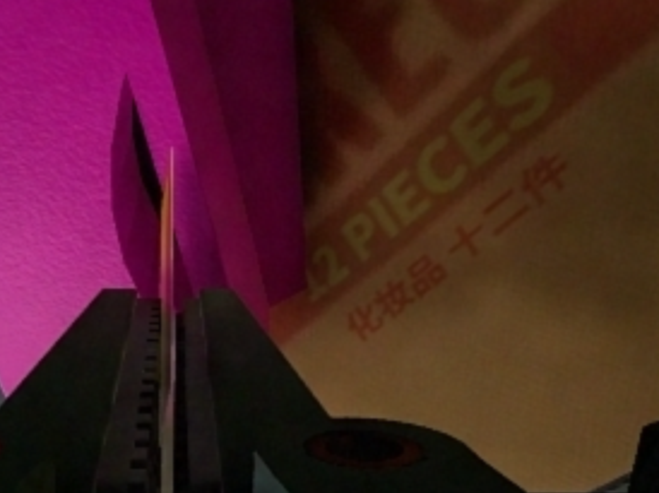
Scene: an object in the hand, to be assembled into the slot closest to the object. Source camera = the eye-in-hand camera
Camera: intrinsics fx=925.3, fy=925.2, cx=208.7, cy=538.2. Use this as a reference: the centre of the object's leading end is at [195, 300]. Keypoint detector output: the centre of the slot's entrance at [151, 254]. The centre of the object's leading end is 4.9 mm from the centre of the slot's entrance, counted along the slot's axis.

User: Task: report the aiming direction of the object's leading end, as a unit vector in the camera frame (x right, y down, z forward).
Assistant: [-0.02, -0.76, 0.65]
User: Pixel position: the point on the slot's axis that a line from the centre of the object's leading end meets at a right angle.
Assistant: [148, 269]
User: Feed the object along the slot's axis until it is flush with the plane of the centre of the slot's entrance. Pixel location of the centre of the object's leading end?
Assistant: [197, 285]
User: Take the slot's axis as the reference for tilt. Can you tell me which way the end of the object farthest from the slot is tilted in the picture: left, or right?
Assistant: Right
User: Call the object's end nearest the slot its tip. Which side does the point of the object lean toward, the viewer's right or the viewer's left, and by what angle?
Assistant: The viewer's left, 5°
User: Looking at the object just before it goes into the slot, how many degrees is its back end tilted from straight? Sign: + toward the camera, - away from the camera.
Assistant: -5°
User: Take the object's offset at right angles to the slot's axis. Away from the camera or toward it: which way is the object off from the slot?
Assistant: away
